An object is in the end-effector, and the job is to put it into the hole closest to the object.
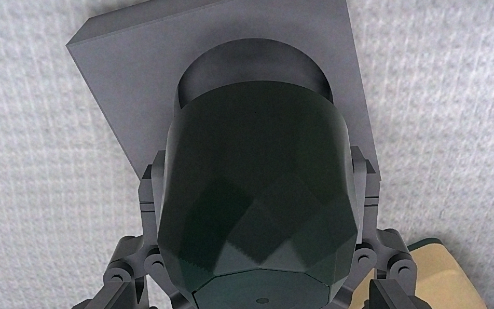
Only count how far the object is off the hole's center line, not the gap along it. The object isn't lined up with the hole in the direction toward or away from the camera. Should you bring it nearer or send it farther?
Farther

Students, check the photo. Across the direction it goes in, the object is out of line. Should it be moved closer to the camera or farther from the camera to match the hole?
Farther

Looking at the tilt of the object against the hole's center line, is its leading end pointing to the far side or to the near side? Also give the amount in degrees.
16° to the near side

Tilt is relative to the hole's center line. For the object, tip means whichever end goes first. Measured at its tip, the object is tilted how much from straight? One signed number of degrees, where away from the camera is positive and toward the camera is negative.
-16°

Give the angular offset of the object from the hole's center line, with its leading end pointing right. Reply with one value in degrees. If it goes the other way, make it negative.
-1

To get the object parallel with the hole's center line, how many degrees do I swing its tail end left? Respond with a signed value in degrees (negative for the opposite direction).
+1

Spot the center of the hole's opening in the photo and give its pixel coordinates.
[254, 113]

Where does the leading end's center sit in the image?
[258, 145]

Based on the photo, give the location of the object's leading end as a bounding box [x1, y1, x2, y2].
[167, 79, 348, 194]

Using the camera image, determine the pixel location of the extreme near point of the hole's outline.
[254, 37]

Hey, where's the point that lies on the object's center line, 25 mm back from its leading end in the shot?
[259, 195]

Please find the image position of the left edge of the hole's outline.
[173, 112]

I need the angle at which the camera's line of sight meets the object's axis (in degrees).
51

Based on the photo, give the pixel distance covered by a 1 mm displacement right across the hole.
2.1

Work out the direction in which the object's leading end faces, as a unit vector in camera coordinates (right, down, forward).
[-0.02, -0.75, 0.66]

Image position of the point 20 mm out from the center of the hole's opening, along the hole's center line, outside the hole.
[253, 136]

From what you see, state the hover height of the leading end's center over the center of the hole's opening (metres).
0.0317

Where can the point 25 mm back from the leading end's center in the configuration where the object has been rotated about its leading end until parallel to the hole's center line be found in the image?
[258, 183]

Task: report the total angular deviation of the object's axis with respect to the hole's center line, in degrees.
16
